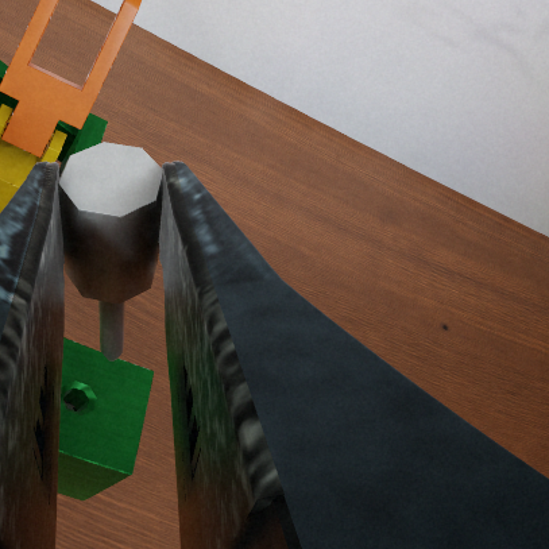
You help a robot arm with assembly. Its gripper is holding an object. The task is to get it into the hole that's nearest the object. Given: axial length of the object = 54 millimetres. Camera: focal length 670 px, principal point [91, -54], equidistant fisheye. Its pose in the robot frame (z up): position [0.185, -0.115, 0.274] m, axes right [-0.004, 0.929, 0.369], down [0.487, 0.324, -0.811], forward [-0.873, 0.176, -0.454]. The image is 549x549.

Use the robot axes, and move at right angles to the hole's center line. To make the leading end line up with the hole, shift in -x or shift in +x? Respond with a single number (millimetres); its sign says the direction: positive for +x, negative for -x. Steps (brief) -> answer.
Move right ≈ 0.4 mm, along [0.00, 1.00, 0.00]
Move down in the image ≈ 1.6 mm, along [1.00, 0.00, 0.00]
x: 0.4 × 0.0 + 1.6 × 1.0 = 1.6 mm
=> 1.6

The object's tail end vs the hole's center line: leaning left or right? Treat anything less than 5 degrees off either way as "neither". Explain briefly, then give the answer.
Leading end at [112, 358]
50 mm back along its center line: [111, 195]
If it were straight, that would be at [244, 217]
The difference has a component of 122.4 px left
At about 6.29 px/mm, that's 122.4 / 6.29 = 19.5 mm
Its tail end leans asin(19.5 / 50) = 23° that way, so its leading end points right
=> Left

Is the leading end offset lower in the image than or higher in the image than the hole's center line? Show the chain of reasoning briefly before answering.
Leading end at [112, 358], hole at [78, 398]
Gap along the axis ≈ 19.5 mm
Pushed straight in, it lands at [76, 391]
Its miss has a component of 6.2 px up in the image
Scale that way ≈ 3.98 px/mm
Offset = 6.2 / 3.98 = 1.6 mm
=> Higher

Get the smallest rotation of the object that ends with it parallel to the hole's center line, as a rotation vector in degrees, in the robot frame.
[-23, 3, 0]

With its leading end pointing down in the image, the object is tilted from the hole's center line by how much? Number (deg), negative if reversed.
3

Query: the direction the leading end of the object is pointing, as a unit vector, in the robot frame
[0.04, 0.39, -0.92]

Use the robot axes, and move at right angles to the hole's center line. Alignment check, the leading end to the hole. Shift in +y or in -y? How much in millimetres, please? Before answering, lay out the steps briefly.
Move right ≈ 0.4 mm, along [0.00, 1.00, 0.00]
Move down in the image ≈ 1.6 mm, along [1.00, 0.00, 0.00]
y: 0.4 × 1.0 + 1.6 × 0.0 = 0.4 mm
=> +y, 0.4 mm

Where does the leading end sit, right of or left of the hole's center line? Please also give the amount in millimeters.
Left, 0.4 mm

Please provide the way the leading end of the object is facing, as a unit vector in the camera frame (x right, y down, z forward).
[0.02, 0.89, 0.45]

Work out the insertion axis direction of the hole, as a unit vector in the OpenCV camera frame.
[-0.37, 0.81, 0.45]
